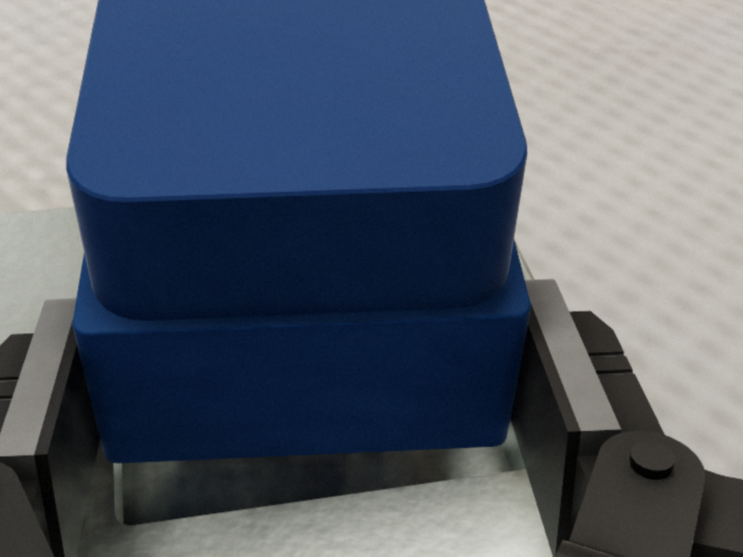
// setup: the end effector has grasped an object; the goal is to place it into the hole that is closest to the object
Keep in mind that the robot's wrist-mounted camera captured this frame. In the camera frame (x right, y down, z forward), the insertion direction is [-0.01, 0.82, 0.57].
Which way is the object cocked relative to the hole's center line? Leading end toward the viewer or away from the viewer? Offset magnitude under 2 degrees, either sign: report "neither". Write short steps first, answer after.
If it were straight, the object would be seen about 47° from end-on
It's seen about 41° from end-on
Its tail end leans 47 - 41 = 6° toward the viewer, so its leading end points away from the viewer
=> away

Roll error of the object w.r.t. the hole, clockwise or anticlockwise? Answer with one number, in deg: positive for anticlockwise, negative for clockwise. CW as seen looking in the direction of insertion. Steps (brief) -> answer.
Across its leading end, its midline runs from [121, 306] to [478, 292]
Matched to the hole, that would run from [120, 324] to [473, 275]
So it's rolled about 7° clockwise
=> -7

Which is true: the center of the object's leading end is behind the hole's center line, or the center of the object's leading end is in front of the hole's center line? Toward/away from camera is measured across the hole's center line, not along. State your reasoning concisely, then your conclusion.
Leading end at [300, 299], hole at [303, 340]
Gap along the axis ≈ 7.3 mm
Pushed straight in, it lands at [300, 329]
Its miss has a component of 10.8 px away from the viewer
Scale that way ≈ 3.91 px/mm
Offset = 10.8 / 3.91 = 2.8 mm
=> behind

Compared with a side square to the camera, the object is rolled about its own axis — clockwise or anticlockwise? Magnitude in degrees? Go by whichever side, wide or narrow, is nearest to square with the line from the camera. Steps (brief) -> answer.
Across its leading end, its midline runs from [121, 306] to [478, 292]
Square to the camera, that would run from [121, 305] to [478, 293]
So it's rolled about 1° anticlockwise
=> 1 degree anticlockwise

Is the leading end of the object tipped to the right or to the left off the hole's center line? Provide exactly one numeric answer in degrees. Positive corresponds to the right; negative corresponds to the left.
+1

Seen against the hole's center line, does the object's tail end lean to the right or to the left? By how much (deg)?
1 degree left
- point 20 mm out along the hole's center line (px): [303, 255]
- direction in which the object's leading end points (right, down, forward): [0.01, 0.76, 0.66]
